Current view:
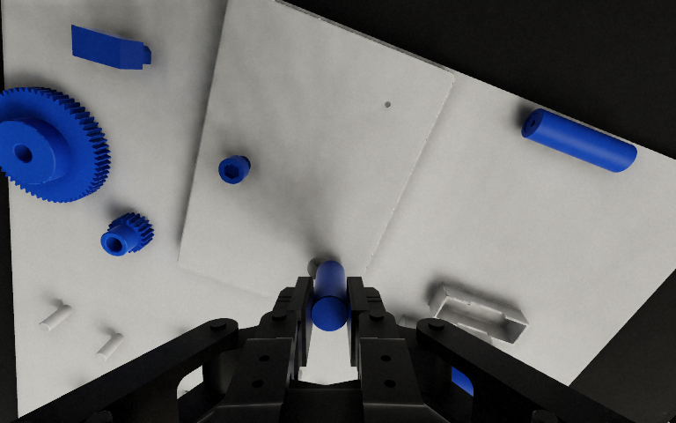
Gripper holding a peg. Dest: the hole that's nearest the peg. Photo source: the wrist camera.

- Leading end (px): (330, 273)
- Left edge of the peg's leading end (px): (316, 271)
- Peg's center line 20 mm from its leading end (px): (330, 287)
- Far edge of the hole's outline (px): (319, 281)
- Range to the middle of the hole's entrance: 19.4 cm
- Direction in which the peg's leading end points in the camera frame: [-0.01, -0.16, 0.99]
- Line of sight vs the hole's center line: 33.0°
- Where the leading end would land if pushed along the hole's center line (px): (331, 270)

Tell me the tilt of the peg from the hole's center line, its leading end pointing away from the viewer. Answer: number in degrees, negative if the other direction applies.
13.8

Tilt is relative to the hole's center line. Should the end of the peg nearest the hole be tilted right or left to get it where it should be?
right

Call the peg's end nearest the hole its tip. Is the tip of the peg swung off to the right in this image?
No.
